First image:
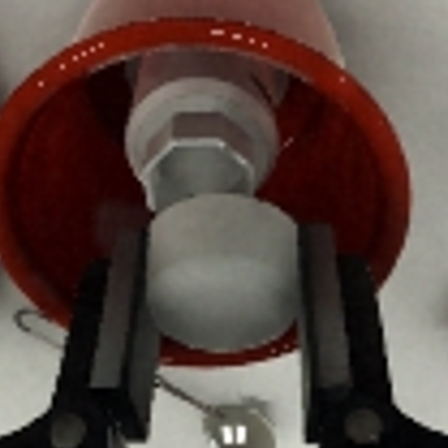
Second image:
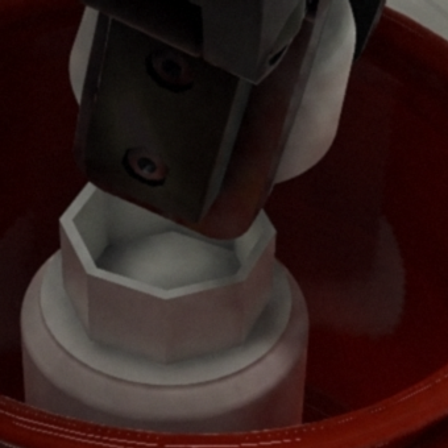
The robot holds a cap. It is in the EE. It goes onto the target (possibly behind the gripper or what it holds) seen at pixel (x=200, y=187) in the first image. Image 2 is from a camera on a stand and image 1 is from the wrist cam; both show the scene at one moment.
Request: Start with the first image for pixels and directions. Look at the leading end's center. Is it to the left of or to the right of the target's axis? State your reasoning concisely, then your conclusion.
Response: Leading end at (224, 249), target at (200, 187)
Gap along the axis ≈ 19.2 mm
Pushed straight on, it lands at (225, 194)
Its miss has a component of 25.0 px right
Scale that way ≈ 4.43 px/mm
Offset = 25.0 / 4.43 = 5.6 mm
=> right
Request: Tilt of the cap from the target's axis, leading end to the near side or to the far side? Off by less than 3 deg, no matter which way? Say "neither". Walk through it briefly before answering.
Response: If it were straight, the cap would be seen about 40° from end-on
It's seen about 51° from end-on
Its back end leans 51 - 40 = 11° to the far side, so its leading end points to the near side
=> near side
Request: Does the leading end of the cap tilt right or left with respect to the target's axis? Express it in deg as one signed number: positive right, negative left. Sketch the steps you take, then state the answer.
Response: Leading end at (224, 249)
10 mm back along its center line: (222, 289)
If it were straight, that would be at (223, 282)
The difference has a component of 0.2 px left
At about 5.19 px/mm, that's 0.2 / 5.19 = 0.0 mm
Its back end leans asin(0.0 / 10) = 0° that way
=> 0
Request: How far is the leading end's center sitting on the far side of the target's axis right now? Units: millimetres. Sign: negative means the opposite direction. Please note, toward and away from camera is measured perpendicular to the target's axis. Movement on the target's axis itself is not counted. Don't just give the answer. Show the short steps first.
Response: The first image: leading end at (224, 249), target at (200, 187)
The second image: leading end at (208, 88), target at (171, 224)
Let g be the gap along the axis, d the offset away from the first image's camera, and s the offset to the right in the first image
s ≈ 5.6 mm
In the first image it looks 12.1 mm out along the axis: 0.57 g + 0.82 d - 0.03 s = 12.1
In the second image it looks 16.8 mm out along the axis: 0.73 g - 0.34 d + 0.59 s = 16.8
Solving: g = 19.2 mm, d = 1.6 mm
=> +1.6
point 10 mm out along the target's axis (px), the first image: (198, 214)
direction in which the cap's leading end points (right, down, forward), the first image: [0.01, -0.77, 0.64]
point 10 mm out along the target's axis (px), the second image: (171, 165)
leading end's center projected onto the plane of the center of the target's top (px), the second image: (205, 204)
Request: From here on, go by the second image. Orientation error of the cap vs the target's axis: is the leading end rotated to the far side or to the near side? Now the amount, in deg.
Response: far side, 6 deg
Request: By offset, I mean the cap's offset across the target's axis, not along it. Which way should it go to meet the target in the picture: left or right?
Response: Left
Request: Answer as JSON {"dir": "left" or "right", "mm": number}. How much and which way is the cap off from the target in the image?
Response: {"dir": "right", "mm": 4.1}
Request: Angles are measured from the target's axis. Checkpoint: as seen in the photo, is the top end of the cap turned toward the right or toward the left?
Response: right
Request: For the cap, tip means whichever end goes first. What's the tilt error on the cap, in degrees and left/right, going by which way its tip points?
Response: 9° left
